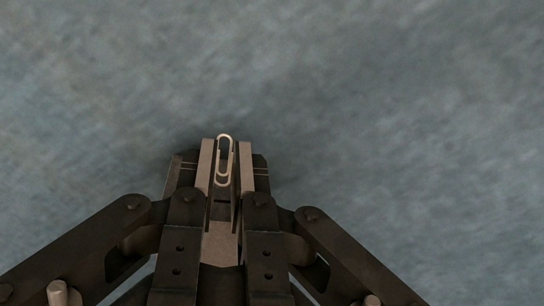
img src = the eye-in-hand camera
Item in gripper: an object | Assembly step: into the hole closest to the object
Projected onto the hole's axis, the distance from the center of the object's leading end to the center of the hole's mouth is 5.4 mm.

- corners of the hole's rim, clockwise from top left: x=213, y=199, x=233, y=200, x=233, y=203, x=213, y=202
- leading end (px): x=221, y=186
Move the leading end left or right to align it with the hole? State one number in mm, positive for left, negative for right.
-2
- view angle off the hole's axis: 51°
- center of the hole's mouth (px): x=223, y=201
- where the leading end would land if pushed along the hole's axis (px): x=220, y=195
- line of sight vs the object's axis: 52°
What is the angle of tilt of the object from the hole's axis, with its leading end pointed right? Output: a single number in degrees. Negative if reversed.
0
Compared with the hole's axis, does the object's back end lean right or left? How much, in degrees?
0°
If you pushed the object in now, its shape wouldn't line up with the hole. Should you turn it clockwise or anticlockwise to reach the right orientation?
Turn it anticlockwise.
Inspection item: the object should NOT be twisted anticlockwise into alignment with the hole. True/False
False
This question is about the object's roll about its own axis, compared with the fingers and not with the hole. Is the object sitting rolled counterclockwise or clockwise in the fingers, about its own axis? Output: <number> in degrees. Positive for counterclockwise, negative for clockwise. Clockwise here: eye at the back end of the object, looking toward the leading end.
-12
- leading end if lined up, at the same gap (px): x=224, y=192
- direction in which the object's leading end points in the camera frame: [-0.14, 0.82, 0.55]
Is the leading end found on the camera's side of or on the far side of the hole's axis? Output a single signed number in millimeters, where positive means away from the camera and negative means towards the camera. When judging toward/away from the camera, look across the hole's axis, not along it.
4
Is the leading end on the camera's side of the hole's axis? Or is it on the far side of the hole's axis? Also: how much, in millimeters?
4 mm to the far side
